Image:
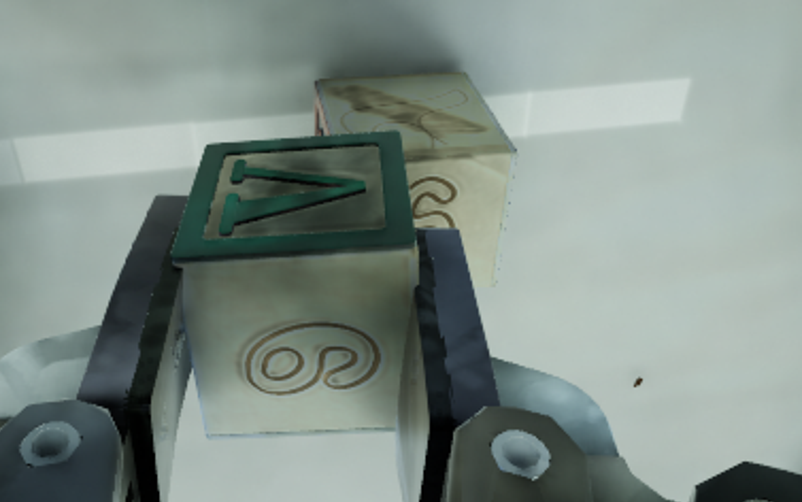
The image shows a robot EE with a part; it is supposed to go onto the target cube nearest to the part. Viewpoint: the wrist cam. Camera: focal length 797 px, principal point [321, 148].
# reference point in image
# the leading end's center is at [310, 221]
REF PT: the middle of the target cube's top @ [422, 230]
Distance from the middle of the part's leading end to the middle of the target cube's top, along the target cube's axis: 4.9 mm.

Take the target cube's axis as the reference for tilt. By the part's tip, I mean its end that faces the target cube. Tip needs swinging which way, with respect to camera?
Toward the camera.
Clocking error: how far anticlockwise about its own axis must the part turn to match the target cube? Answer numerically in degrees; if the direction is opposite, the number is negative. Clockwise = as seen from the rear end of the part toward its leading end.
-4
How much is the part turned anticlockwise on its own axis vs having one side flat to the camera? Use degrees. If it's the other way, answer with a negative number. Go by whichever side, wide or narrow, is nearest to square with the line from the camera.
9
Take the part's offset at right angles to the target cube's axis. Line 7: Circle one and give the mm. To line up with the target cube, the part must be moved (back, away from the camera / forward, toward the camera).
Back, away from the camera, 12.4 mm
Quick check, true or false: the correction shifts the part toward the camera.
False
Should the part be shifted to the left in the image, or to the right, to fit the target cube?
It should be shifted to the right.
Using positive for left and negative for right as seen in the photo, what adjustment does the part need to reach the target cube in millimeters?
-17.5 mm
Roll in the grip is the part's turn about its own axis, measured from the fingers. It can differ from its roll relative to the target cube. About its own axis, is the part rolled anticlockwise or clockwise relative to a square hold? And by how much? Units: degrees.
anticlockwise, 6°
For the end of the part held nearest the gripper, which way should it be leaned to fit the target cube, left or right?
right
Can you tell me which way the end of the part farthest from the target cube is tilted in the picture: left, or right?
Left
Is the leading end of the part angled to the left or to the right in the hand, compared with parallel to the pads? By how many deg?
0°
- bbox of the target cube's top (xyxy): [333, 150, 520, 302]
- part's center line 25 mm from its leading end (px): [301, 324]
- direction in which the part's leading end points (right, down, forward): [0.03, -0.46, 0.89]
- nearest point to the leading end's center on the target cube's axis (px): [429, 248]
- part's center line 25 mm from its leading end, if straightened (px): [331, 337]
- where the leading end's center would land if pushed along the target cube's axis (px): [306, 202]
